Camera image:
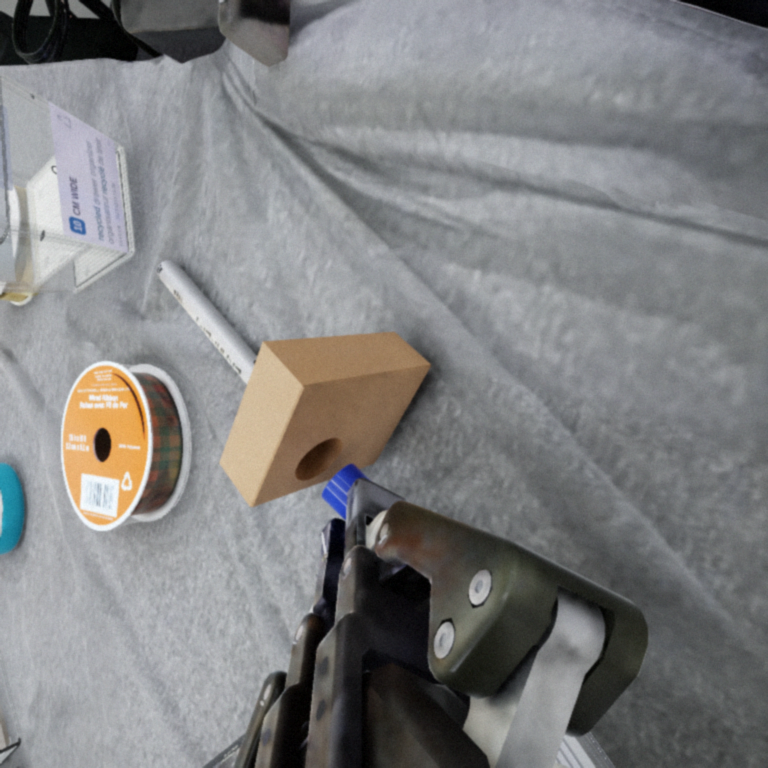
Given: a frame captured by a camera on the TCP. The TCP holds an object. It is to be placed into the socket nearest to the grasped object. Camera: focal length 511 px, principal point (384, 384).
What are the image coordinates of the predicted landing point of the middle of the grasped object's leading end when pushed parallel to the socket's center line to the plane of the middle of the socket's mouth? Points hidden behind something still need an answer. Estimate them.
(325, 465)

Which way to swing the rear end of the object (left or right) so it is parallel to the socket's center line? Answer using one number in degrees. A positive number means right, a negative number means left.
-6

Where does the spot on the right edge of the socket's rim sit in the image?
(341, 440)

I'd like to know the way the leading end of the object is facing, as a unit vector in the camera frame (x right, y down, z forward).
[-0.73, -0.61, 0.30]

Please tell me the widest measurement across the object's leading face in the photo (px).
46 px

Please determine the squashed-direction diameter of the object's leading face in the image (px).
11 px

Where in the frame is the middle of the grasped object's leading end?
(337, 480)

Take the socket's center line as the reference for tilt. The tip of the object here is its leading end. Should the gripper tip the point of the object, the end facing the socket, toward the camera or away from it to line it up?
Away from it

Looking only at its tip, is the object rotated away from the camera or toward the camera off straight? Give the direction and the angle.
Toward the camera, 8°

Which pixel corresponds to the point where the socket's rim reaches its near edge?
(311, 449)

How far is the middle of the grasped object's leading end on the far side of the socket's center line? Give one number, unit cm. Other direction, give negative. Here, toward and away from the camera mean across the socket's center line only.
0.74

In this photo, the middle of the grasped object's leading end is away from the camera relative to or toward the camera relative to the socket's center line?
away

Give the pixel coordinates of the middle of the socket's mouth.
(319, 459)

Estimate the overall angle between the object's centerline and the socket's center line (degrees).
10°
